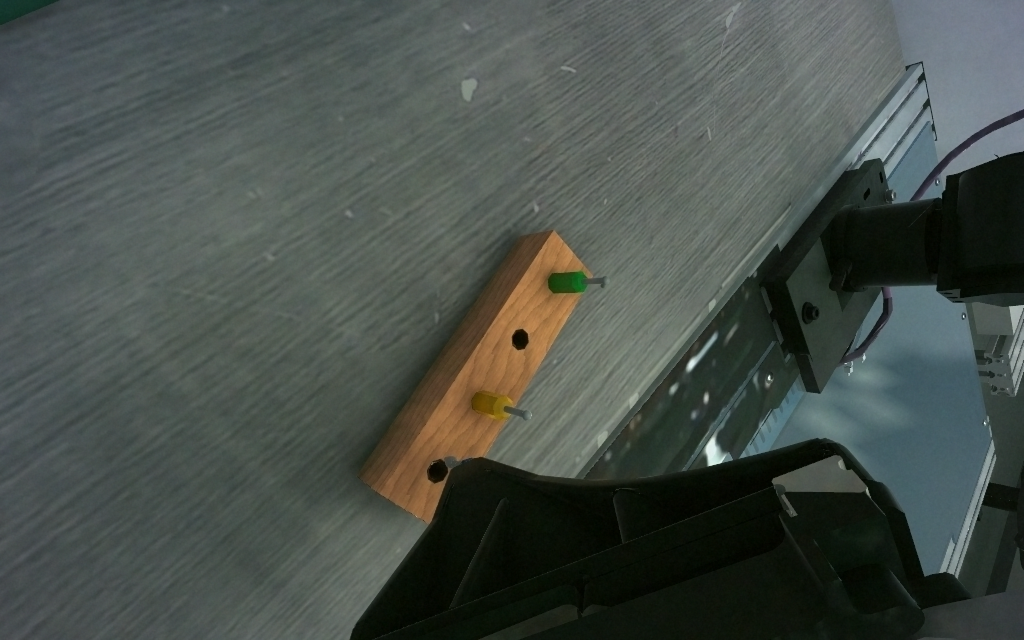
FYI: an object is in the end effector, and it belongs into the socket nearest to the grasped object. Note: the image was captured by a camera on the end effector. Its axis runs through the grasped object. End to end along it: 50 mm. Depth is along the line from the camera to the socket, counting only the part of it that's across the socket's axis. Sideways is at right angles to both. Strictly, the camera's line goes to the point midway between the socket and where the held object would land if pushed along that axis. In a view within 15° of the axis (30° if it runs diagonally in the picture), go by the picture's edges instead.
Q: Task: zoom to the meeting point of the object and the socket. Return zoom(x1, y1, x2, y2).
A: zoom(370, 400, 470, 500)
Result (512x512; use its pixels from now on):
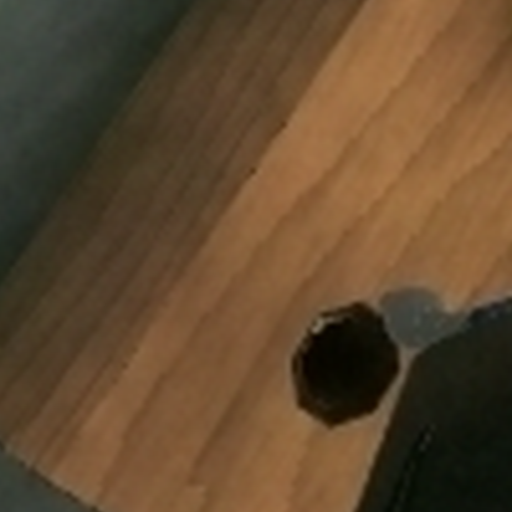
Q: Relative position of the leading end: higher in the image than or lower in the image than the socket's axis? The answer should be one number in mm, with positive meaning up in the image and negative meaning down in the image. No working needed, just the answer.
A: 5
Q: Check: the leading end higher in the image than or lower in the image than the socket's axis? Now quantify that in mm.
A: 5 mm higher
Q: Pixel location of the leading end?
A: (387, 301)
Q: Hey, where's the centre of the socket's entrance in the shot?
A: (346, 364)
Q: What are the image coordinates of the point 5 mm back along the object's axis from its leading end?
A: (419, 319)
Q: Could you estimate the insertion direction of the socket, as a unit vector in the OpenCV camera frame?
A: [-0.58, -0.02, 0.81]
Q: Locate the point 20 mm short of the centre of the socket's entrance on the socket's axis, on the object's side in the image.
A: (480, 438)
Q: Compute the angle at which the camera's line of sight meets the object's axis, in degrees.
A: 31.6
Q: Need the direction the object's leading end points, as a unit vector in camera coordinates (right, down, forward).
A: [-0.57, -0.03, 0.82]
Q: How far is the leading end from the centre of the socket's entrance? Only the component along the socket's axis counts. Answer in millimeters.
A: 5 mm
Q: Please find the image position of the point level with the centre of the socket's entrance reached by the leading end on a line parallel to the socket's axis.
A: (353, 284)
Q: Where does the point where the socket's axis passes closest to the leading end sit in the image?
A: (380, 383)
